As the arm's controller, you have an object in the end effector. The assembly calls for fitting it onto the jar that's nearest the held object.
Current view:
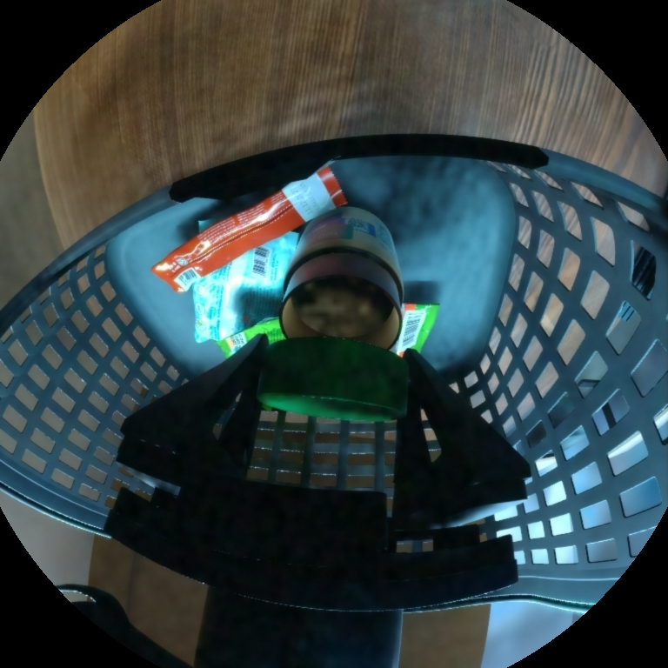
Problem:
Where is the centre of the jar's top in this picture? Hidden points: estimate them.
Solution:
x=340, y=327
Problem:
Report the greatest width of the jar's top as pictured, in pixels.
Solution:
124 px
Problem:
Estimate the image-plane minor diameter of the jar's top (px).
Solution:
91 px
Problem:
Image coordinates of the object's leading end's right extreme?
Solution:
x=406, y=373
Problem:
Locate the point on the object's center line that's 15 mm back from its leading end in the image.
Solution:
x=332, y=398
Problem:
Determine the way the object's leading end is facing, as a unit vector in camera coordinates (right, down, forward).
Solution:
[0.12, -0.90, 0.41]
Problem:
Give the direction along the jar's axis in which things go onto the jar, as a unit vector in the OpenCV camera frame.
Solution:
[0.08, -0.71, 0.70]
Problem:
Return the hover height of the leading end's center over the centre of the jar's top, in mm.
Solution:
16 mm
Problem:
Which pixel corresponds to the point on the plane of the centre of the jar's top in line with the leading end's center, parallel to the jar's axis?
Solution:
x=338, y=340
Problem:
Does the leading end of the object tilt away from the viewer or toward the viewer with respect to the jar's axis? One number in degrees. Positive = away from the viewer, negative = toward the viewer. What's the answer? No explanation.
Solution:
-20
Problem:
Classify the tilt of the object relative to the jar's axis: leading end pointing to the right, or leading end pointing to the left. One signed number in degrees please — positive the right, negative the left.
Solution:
1
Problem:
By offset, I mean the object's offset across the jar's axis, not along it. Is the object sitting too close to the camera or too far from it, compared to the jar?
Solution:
Too far
